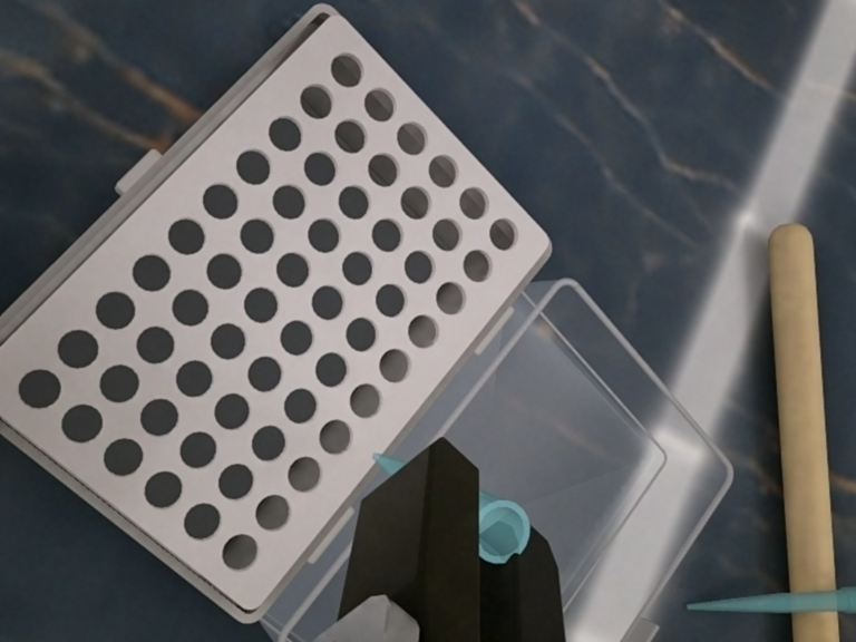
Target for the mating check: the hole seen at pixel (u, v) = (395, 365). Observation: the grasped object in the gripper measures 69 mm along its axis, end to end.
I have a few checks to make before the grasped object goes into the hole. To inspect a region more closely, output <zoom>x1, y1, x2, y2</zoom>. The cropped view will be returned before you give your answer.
<zoom>160, 240, 500, 580</zoom>
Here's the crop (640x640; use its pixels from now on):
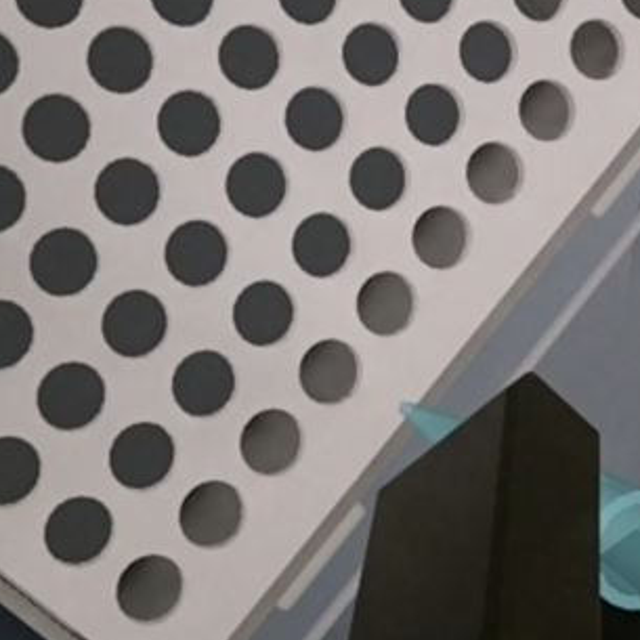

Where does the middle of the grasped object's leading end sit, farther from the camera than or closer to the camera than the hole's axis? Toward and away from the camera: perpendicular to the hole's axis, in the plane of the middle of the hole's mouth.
Closer

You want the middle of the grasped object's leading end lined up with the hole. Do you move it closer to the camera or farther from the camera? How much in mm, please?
Farther, 2.8 mm

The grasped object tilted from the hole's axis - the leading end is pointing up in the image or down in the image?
Up

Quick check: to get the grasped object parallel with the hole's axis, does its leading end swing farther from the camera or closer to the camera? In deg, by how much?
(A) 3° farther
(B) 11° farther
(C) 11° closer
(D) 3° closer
D

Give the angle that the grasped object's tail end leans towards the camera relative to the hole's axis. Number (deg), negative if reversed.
3

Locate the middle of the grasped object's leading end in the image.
x=404, y=408

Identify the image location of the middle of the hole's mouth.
x=442, y=237

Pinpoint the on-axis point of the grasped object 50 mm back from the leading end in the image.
x=556, y=496

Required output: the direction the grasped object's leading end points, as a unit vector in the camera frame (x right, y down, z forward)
[-0.32, -0.02, 0.95]

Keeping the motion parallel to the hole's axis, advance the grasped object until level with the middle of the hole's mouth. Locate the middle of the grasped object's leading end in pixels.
x=391, y=403
